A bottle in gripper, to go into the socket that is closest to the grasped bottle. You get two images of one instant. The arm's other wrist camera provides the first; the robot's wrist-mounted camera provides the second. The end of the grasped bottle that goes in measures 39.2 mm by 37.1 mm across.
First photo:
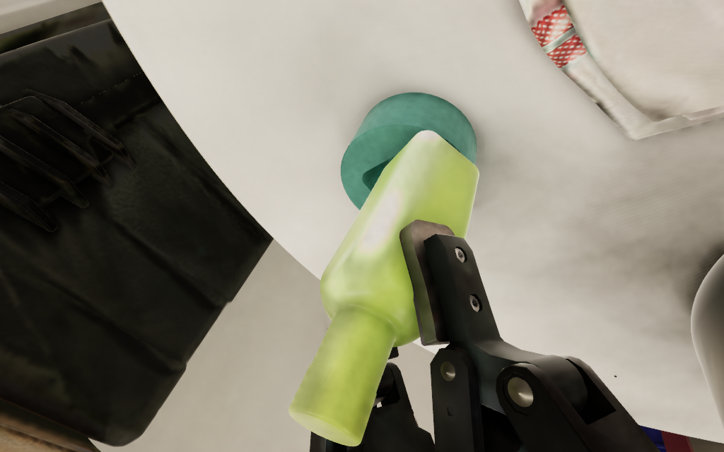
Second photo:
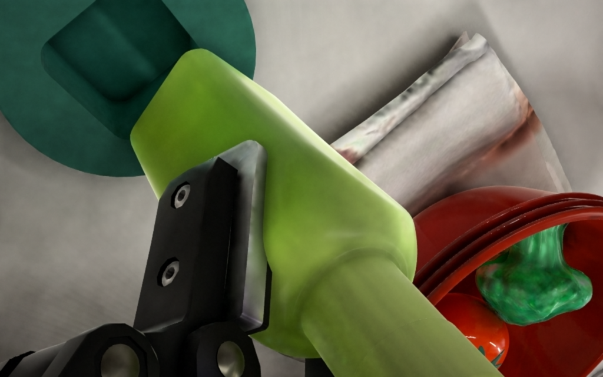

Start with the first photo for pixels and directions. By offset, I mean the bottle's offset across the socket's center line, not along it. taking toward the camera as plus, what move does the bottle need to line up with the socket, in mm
-22.6 mm

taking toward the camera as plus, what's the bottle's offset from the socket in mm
+22.6 mm

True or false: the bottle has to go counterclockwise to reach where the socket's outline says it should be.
False.

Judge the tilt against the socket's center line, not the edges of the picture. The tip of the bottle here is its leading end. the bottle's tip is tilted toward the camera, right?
no

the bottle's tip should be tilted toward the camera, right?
yes

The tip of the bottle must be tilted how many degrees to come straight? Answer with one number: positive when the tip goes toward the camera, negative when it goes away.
+2°

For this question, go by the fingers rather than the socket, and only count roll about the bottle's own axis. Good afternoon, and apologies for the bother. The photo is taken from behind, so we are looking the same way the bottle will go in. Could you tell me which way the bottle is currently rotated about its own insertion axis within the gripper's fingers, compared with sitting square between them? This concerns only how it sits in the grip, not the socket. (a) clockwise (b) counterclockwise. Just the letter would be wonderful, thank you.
b

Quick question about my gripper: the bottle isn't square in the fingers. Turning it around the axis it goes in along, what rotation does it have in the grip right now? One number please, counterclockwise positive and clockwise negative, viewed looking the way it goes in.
4°

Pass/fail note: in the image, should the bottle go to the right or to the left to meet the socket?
To the left

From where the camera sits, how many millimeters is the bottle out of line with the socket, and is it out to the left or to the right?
11.3 mm, to the right

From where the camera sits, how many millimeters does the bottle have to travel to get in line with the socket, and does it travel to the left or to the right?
11.3 mm, to the left

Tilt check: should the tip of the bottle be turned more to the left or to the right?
left

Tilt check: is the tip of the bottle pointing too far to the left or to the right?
right
